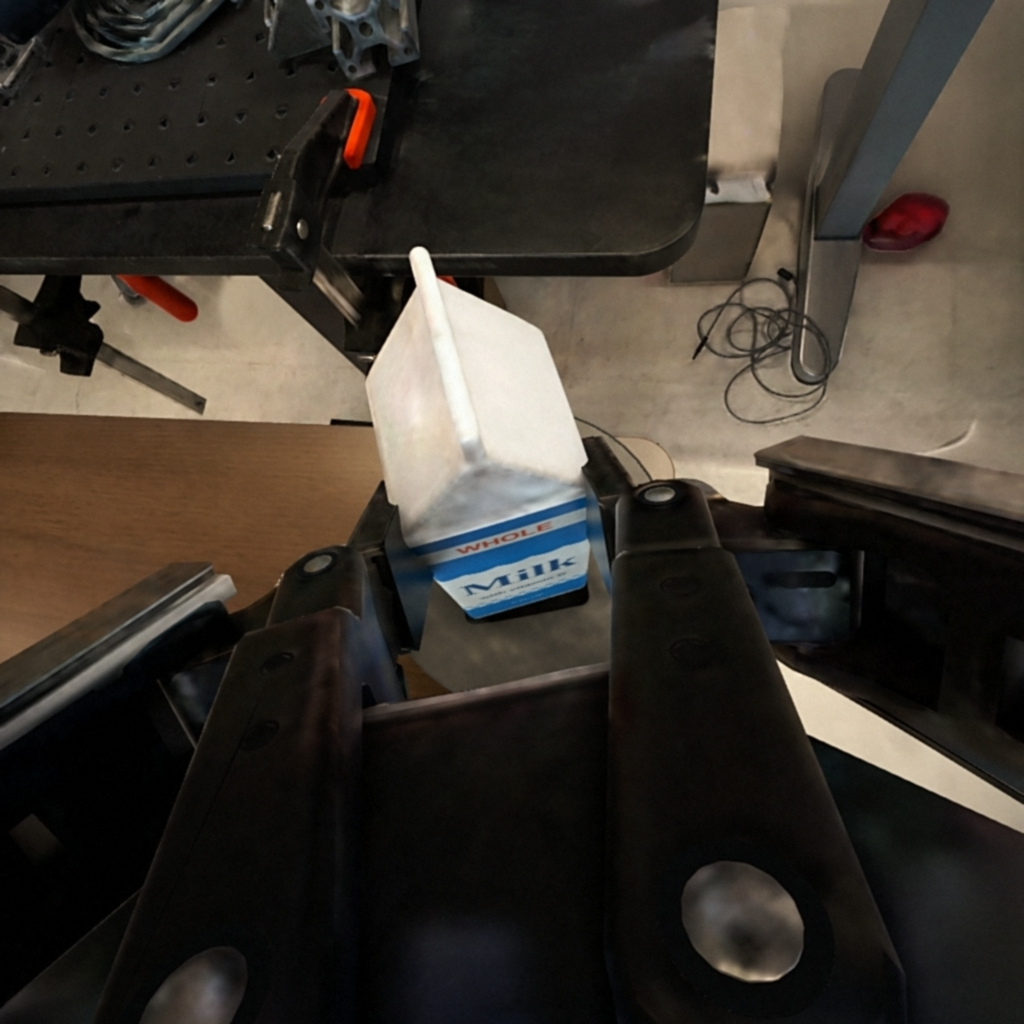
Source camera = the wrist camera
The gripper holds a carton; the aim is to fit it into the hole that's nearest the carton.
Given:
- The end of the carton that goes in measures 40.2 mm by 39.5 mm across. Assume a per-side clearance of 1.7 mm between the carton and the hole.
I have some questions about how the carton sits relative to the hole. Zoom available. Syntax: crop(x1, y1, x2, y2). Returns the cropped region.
crop(160, 210, 680, 730)
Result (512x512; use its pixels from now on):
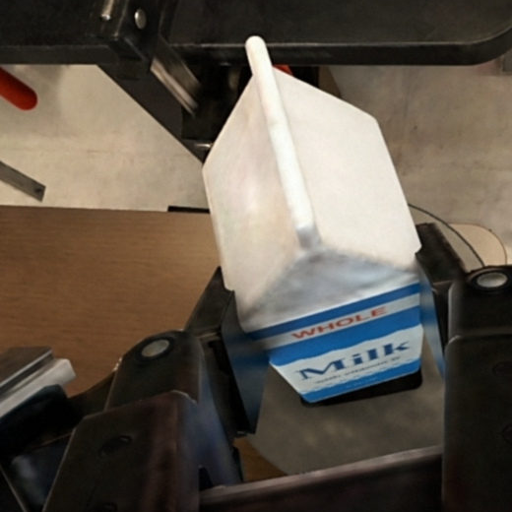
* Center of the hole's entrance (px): (351, 336)
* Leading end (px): (348, 332)
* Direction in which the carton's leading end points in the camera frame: [0.11, 0.36, 0.93]
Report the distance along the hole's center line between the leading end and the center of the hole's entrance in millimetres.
Unclear from nearly end-on: about 0 to 17 mm. A side view would settle it.
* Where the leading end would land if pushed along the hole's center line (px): (352, 334)
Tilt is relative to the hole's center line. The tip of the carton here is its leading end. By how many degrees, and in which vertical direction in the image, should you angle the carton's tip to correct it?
10° up
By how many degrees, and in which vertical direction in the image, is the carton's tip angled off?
10° down
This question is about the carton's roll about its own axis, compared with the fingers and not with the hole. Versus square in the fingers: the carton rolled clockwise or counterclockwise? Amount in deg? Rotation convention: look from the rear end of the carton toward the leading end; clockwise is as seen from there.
Counterclockwise, 5°
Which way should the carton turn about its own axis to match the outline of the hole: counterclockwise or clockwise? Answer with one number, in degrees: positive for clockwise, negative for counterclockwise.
+7
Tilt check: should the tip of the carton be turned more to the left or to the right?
right
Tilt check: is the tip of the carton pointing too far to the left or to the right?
left
